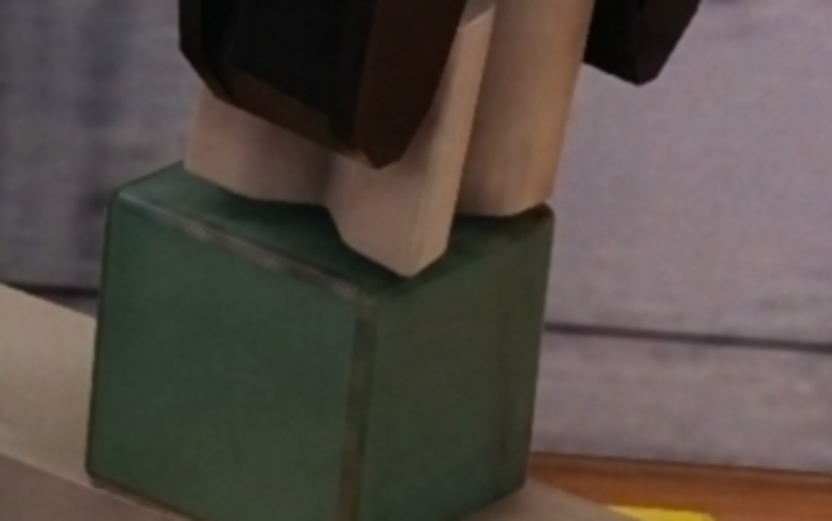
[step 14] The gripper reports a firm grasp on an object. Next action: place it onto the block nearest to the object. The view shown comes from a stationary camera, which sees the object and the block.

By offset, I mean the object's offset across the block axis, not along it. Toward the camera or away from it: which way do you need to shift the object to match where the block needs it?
Away
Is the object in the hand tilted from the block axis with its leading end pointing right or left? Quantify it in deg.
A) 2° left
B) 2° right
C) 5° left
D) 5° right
C
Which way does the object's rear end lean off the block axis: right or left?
right
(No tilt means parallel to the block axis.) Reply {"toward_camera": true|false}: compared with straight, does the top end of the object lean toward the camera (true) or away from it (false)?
{"toward_camera": true}
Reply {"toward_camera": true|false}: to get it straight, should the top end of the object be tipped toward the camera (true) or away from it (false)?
{"toward_camera": false}
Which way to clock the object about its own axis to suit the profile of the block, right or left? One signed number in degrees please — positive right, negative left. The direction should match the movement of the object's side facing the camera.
-3
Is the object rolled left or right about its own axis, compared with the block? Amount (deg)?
right, 3°
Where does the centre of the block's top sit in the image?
(334, 195)
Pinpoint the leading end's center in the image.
(370, 184)
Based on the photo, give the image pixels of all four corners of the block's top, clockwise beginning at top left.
(100, 186), (299, 102), (564, 203), (371, 293)
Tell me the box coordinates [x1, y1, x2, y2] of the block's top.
[100, 102, 564, 293]
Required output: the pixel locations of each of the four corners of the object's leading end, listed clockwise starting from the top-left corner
(177, 169), (335, 92), (559, 198), (407, 280)
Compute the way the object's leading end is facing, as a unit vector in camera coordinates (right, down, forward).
[-0.20, 0.88, 0.44]
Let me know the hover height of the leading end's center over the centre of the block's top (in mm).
2 mm
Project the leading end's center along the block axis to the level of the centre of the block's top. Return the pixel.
(368, 205)
